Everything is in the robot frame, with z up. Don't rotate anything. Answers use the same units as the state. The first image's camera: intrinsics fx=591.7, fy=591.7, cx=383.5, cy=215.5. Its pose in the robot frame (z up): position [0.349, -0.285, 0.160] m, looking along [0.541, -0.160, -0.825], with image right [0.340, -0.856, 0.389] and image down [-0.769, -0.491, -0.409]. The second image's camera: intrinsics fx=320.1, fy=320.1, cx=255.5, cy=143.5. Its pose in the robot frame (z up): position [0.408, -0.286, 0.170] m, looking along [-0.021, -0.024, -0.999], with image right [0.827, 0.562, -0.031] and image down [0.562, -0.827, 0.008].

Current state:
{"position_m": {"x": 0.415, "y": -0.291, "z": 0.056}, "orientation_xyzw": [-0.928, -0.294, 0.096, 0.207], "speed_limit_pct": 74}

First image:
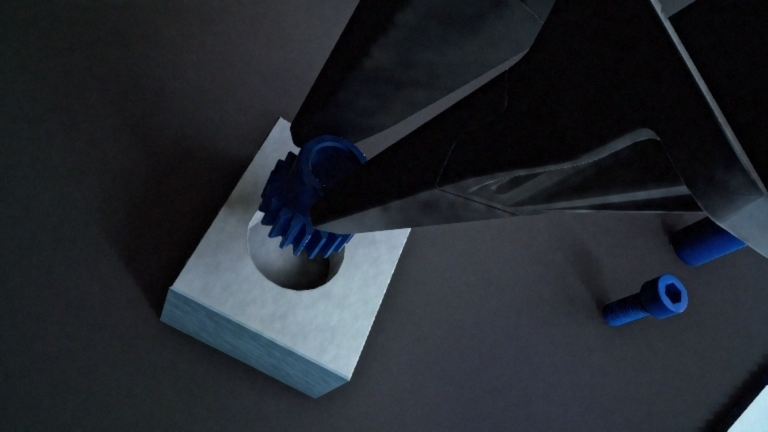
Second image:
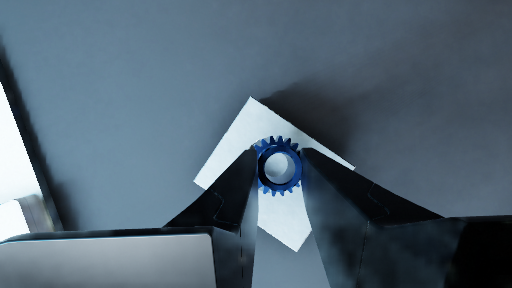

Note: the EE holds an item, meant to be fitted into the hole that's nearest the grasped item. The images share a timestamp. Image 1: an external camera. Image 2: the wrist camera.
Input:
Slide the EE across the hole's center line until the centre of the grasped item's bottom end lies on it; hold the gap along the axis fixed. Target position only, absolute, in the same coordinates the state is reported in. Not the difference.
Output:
{"x": 0.415, "y": -0.293, "z": 0.056}

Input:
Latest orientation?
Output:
[-0.928, -0.294, 0.096, 0.207]
